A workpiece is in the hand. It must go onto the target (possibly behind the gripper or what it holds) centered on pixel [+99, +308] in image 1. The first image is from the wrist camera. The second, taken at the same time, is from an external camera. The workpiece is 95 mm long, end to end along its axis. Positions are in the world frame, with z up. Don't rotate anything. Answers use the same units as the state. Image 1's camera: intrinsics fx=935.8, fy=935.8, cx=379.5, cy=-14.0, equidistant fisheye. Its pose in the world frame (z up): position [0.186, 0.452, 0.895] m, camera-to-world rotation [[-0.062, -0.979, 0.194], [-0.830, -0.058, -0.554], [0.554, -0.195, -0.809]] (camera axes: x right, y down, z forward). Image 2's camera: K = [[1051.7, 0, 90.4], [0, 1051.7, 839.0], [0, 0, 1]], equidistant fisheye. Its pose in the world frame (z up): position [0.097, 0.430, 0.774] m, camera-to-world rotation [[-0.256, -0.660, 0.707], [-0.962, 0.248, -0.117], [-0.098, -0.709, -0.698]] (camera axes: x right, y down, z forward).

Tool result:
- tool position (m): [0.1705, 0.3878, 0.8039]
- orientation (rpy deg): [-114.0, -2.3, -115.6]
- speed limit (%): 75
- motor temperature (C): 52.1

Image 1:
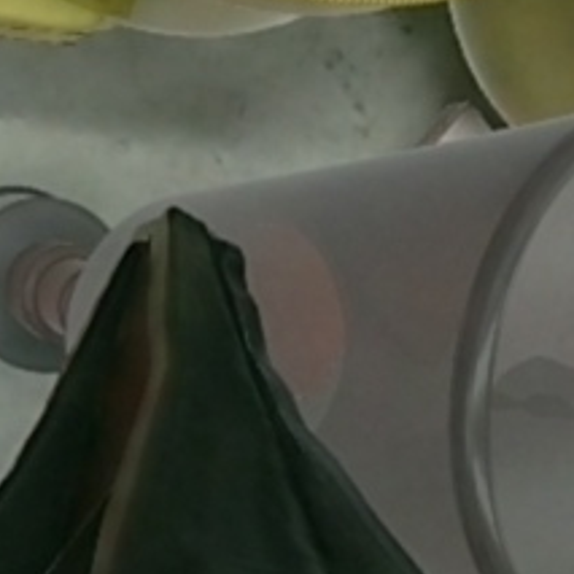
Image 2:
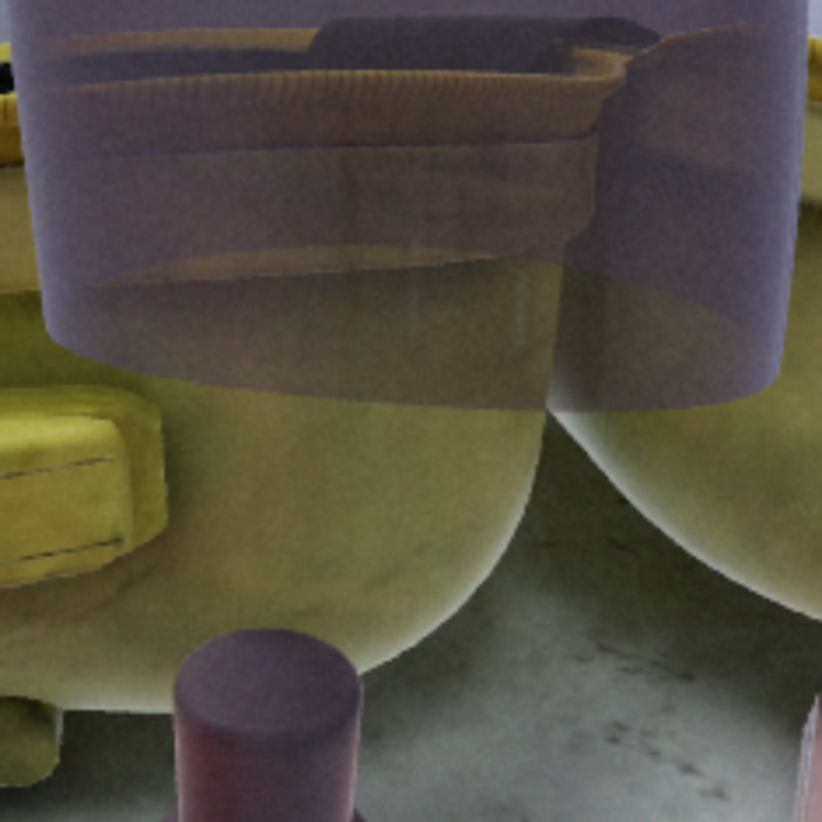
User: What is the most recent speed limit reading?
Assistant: 75%
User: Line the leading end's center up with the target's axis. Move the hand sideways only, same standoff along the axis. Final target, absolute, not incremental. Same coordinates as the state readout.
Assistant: [0.1733, 0.3977, 0.8039]
